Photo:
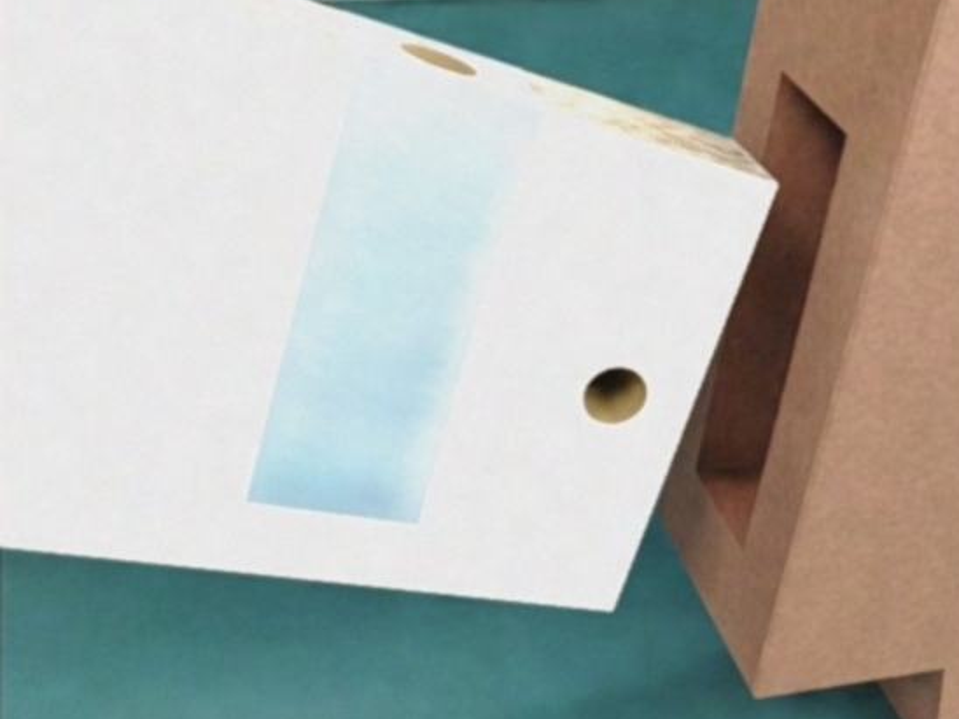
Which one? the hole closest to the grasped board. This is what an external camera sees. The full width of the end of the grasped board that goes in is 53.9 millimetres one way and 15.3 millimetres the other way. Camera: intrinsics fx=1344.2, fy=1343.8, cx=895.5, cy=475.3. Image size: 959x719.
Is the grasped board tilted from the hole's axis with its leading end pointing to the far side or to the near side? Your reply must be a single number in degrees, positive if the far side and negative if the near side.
2
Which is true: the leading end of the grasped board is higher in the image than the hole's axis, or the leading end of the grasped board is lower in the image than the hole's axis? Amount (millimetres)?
Lower, 6 mm
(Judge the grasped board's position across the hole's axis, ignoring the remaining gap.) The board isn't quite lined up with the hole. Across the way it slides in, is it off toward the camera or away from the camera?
toward
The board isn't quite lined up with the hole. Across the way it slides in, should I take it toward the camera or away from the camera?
away
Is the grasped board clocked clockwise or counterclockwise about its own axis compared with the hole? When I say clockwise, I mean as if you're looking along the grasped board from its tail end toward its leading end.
Counterclockwise
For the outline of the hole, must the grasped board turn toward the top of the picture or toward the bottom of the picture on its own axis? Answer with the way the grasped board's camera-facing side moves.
Down
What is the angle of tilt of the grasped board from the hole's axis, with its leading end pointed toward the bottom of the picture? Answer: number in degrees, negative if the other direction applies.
13
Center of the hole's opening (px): [761, 324]
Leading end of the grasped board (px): [671, 380]
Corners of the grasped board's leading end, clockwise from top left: [732, 139], [779, 184], [614, 610], [583, 541]
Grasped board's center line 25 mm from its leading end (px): [453, 334]
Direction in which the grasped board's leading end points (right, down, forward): [0.82, 0.15, 0.55]
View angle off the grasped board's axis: 67 degrees
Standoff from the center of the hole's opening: 13 mm
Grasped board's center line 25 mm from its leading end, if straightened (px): [447, 386]
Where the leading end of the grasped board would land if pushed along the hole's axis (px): [772, 377]
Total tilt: 13 degrees
